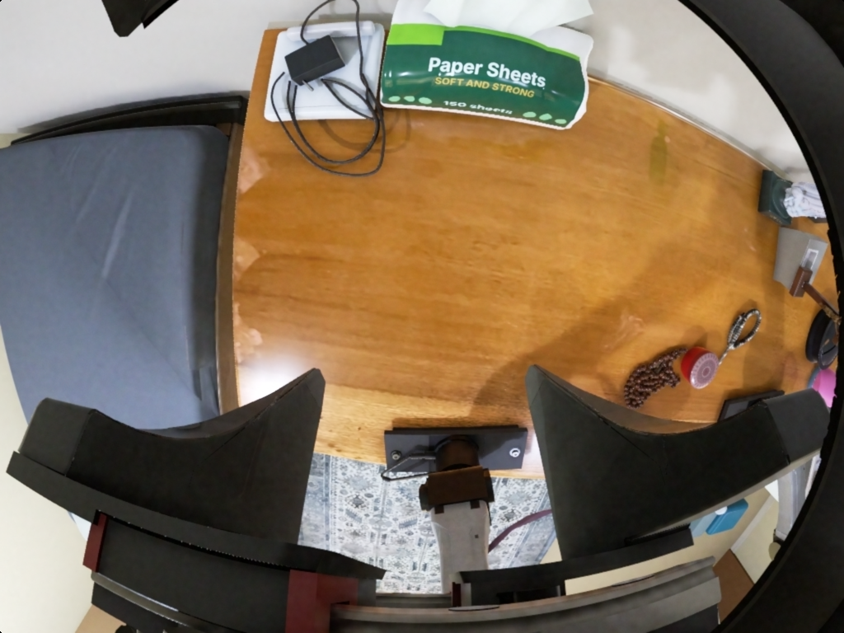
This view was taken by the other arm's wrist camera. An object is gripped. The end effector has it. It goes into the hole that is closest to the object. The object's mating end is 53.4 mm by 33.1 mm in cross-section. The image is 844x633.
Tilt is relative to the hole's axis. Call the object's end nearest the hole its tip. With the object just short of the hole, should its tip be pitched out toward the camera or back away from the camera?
Out toward the camera
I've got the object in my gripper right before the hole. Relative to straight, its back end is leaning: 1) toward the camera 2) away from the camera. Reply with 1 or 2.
1
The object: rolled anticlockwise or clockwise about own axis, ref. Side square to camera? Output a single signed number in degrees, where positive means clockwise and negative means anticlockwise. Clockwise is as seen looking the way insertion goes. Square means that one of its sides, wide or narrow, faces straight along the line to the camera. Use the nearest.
-19
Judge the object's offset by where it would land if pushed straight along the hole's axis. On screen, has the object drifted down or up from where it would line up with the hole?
Down
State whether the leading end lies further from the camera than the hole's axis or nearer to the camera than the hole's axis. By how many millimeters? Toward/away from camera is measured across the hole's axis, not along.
Unclear from this view: somewhere between 10.0 mm nearer and 6.0 mm further. A closer look or another angle would help.
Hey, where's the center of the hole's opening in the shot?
(807, 265)
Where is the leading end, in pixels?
(798, 280)
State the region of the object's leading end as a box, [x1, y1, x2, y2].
[788, 265, 808, 293]
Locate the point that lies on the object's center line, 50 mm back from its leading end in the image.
(815, 296)
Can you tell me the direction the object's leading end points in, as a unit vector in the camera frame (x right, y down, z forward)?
[0.11, -0.58, 0.81]
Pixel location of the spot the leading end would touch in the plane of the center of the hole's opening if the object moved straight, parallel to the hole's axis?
(797, 279)
